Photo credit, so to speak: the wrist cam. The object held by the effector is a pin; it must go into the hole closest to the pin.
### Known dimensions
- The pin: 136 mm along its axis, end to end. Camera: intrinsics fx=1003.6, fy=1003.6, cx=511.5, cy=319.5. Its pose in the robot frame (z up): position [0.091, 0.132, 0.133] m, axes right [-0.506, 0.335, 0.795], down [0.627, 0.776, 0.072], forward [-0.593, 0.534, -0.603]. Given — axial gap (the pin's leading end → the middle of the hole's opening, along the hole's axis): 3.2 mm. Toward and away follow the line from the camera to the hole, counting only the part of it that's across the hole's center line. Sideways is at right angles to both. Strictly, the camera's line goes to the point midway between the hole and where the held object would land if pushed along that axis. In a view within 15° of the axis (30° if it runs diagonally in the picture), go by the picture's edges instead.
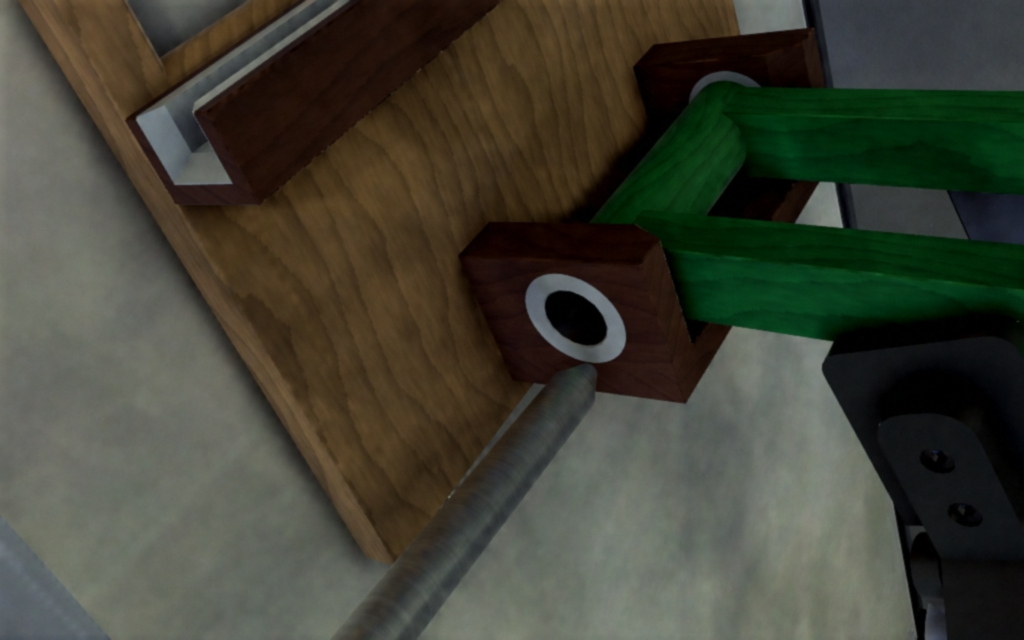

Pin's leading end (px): (588,371)
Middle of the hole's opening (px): (575,318)
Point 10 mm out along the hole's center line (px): (548,353)
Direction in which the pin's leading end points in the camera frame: [0.45, -0.44, 0.78]
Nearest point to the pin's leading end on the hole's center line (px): (567,329)
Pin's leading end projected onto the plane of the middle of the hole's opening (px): (596,360)
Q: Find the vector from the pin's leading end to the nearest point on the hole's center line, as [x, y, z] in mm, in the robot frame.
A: [0.0, -10.1, -1.2]
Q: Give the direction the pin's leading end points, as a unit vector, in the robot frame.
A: [-0.96, 0.22, -0.15]
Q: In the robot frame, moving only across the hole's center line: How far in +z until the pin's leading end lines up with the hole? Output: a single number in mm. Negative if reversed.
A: -1.2
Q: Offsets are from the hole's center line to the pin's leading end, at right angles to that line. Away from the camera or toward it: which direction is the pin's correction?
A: Toward the camera.
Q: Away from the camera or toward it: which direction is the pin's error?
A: Away from the camera.
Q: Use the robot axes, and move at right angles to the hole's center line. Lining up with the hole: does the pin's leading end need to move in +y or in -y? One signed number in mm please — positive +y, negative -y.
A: -10.1
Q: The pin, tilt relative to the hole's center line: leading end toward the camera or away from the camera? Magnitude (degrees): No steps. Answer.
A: Away, 15.5°
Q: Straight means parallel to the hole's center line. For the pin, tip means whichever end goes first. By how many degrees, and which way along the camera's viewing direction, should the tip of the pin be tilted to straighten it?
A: 15.5° toward the camera
